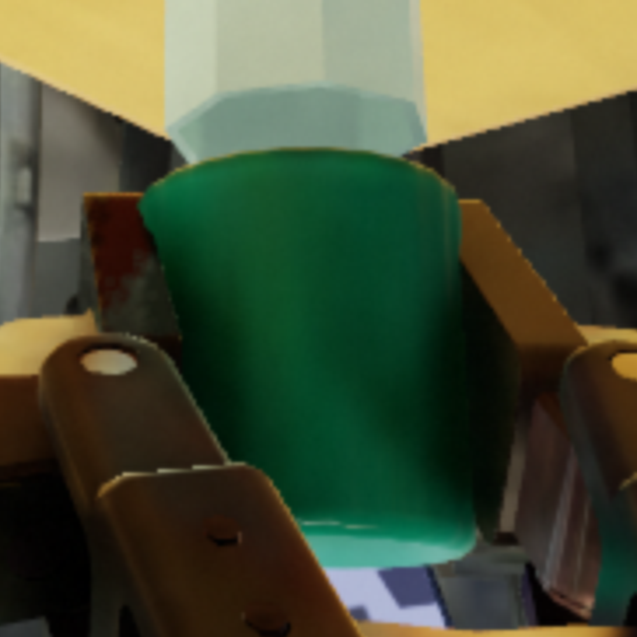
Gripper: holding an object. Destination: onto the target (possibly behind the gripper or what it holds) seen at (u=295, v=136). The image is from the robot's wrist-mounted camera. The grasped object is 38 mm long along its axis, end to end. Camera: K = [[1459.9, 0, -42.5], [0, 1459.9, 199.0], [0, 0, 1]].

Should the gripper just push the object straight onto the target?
Yes. It's lined up and straight, so push it straight on.
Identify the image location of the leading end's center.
[293, 199]
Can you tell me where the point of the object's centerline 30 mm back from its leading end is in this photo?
[302, 471]
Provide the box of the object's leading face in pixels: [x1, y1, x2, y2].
[137, 140, 458, 247]
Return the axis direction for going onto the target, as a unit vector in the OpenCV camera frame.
[0.05, -0.94, 0.35]
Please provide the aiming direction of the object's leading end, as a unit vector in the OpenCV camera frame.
[0.05, -0.94, 0.34]
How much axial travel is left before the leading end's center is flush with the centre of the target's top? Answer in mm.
7 mm
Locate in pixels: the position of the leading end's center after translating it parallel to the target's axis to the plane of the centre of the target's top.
[291, 138]
